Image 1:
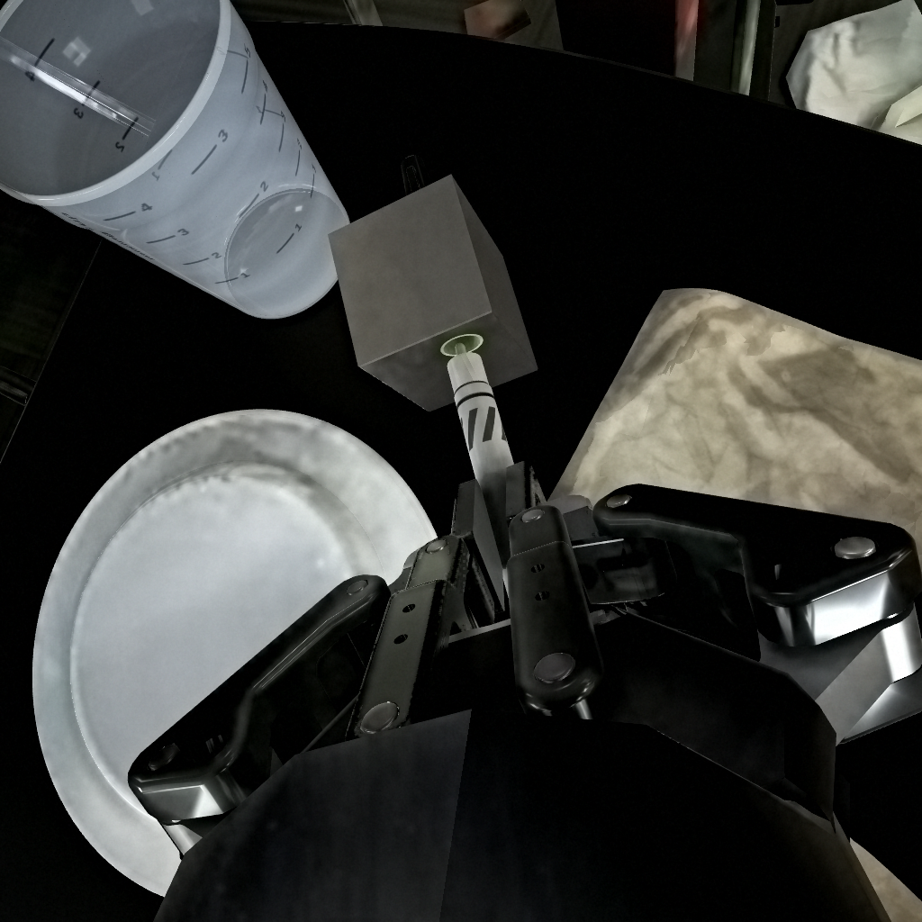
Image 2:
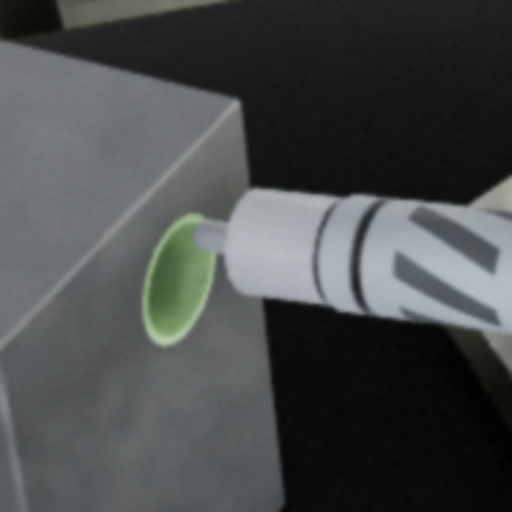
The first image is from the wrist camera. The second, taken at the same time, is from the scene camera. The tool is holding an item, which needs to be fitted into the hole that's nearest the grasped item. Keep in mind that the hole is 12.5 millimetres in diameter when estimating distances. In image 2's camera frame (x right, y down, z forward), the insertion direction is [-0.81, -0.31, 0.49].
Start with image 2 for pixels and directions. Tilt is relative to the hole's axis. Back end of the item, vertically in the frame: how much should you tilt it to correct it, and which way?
7.1°, down
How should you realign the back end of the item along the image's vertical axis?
Tilt it down
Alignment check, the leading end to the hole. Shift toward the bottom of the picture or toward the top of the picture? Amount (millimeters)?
5.0 mm down
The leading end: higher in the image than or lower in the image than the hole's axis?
higher
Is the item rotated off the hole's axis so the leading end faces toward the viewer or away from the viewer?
away
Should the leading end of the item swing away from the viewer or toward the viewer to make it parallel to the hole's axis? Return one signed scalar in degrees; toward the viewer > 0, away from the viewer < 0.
+3.7
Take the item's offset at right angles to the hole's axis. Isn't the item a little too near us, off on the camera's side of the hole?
Yes
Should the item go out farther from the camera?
Yes
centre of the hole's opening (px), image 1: (461, 345)
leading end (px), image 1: (458, 343)
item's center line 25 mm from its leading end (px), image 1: (477, 410)
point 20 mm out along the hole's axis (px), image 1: (477, 400)
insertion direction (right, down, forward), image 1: [-0.25, -0.93, 0.28]
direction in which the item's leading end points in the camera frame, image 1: [-0.23, -0.88, 0.41]
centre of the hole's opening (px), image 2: (179, 280)
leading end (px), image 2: (194, 234)
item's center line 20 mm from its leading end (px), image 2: (360, 254)
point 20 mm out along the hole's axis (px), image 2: (342, 326)
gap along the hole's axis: 2.1 mm
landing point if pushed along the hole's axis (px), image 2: (177, 229)
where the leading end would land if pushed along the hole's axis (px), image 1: (457, 337)
